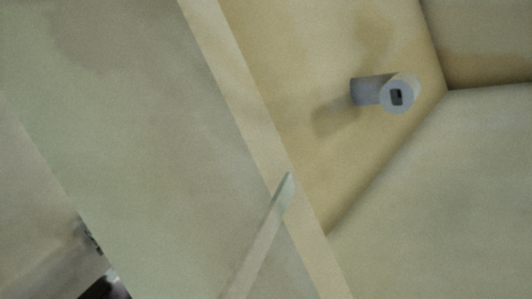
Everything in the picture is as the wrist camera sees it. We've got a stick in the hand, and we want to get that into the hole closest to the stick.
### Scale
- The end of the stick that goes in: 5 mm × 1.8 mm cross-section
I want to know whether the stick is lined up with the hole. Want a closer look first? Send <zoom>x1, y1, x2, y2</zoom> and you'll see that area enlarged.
<zoom>160, 10, 430, 280</zoom>
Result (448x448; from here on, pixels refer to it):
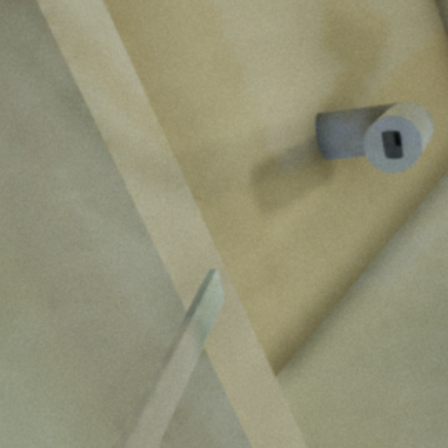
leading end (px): (216, 283)
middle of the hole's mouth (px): (392, 144)
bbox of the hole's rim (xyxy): [381, 130, 403, 159]
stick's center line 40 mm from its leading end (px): (141, 414)
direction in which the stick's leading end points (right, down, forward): [0.22, -0.27, 0.94]
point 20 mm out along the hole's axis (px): (383, 155)
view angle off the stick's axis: 22°
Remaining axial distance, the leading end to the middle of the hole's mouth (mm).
Hard to tell from nearly end-on: roughly 149 to 180 mm. A side view would settle it.
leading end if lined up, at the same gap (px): (249, 309)
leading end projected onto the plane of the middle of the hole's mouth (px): (376, 132)
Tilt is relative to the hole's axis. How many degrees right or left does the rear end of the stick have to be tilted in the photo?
5° left.
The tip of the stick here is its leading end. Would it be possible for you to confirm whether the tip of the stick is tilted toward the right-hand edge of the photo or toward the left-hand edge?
It is tilted toward the left-hand edge.
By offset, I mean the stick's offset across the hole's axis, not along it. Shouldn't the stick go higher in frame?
No
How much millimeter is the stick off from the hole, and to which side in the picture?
4.5 mm to the left
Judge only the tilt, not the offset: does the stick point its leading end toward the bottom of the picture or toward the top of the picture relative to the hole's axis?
up
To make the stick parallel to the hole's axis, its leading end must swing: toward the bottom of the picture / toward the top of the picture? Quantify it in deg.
down, 3°
